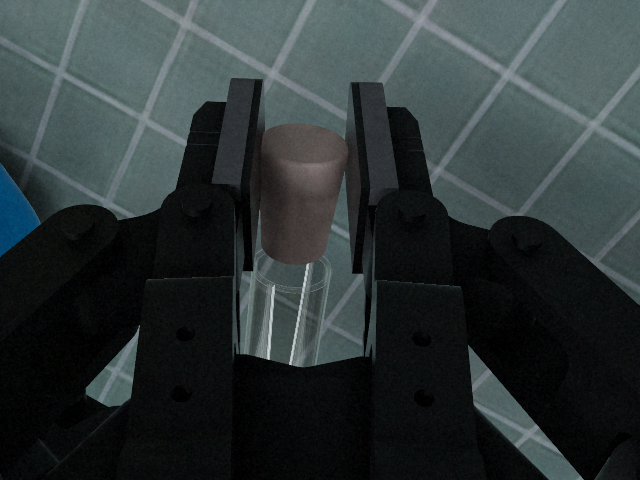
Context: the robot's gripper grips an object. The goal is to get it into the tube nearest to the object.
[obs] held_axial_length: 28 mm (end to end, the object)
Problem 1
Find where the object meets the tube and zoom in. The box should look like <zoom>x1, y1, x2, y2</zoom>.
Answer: <zoom>180, 120, 380, 320</zoom>
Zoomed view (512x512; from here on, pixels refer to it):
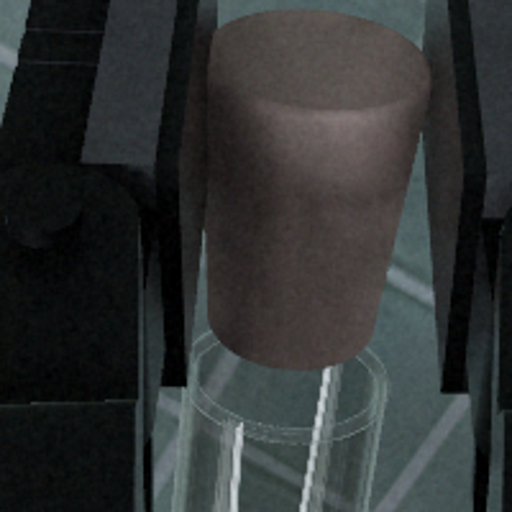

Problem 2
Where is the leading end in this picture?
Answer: (290, 323)

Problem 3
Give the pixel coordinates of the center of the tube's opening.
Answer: (286, 372)

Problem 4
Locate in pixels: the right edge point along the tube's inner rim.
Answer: (376, 383)

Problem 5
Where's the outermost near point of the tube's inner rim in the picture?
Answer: (280, 425)

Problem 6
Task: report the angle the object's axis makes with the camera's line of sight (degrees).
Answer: 55

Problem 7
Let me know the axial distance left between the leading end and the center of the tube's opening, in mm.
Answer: 4.3

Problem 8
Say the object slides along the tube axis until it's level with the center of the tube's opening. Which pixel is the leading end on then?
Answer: (285, 362)

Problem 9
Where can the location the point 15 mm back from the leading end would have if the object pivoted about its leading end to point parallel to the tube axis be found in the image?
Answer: (308, 181)

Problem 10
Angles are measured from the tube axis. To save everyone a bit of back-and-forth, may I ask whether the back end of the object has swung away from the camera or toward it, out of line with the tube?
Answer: Toward

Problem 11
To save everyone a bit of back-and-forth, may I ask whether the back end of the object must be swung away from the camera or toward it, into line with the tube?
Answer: Away

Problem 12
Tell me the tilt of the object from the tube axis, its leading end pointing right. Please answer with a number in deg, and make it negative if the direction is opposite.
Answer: 1

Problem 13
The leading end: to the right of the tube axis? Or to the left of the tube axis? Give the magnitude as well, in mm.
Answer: 0.2 mm left

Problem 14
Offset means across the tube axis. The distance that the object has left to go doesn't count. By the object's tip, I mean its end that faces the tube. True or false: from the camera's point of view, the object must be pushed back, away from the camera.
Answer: False

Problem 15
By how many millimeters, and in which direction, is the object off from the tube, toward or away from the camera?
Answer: 1.7 mm away from the camera
